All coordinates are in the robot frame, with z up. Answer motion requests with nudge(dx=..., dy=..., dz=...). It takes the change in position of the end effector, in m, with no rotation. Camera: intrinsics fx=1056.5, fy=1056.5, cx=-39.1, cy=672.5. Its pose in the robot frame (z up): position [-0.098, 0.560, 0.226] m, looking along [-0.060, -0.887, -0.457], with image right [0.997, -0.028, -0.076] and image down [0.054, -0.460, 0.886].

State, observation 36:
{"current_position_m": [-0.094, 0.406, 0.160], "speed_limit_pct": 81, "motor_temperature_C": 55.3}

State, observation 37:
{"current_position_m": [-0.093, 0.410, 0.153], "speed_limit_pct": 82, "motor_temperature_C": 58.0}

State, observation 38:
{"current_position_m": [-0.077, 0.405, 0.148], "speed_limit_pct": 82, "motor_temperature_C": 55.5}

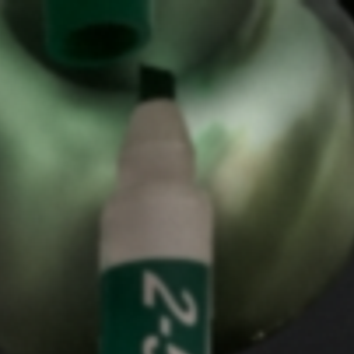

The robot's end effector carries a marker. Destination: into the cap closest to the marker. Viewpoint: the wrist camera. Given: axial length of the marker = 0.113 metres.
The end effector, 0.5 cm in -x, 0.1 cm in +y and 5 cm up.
nudge(dx=-0.005, dy=0.001, dz=0.050)
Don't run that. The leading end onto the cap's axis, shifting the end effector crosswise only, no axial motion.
nudge(dx=-0.008, dy=-0.004, dz=-0.001)
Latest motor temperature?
55.5 C
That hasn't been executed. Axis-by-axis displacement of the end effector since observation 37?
[0.016, -0.005, -0.005]
